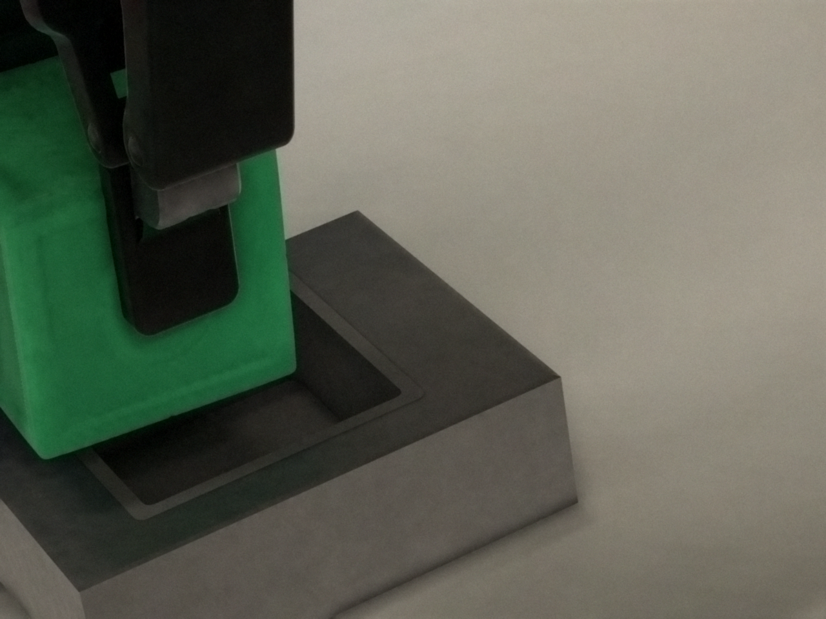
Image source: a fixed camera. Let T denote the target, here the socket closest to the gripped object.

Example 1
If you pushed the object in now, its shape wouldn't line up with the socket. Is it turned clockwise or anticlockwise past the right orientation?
It's turned clockwise past it.

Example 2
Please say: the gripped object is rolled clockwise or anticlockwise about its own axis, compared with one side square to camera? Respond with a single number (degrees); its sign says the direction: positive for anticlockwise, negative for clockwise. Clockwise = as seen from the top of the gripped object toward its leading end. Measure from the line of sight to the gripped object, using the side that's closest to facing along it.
19

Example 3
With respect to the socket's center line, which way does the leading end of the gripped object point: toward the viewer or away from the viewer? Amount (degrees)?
Away, 1°

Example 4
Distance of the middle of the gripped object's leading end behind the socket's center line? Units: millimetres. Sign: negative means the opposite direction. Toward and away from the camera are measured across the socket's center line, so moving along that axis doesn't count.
-1.2

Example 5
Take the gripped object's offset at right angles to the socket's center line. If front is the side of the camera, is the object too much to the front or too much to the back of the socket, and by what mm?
Too much to the front, 1.2 mm.

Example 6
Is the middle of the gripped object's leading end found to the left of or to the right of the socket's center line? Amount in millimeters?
Left, 17.1 mm

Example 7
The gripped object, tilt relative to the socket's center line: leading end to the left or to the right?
Left

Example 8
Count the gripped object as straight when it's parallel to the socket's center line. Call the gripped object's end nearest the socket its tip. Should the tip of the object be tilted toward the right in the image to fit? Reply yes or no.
yes
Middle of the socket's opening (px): (213, 385)
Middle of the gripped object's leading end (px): (117, 354)
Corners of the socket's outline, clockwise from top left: (28, 378), (274, 275), (406, 393), (145, 507)
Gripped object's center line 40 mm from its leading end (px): (92, 179)
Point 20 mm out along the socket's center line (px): (195, 302)
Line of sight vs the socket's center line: 57°
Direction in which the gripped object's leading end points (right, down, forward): [0.07, 0.84, 0.54]
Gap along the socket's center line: 12.9 mm
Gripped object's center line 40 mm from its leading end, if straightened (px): (77, 180)
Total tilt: 4°
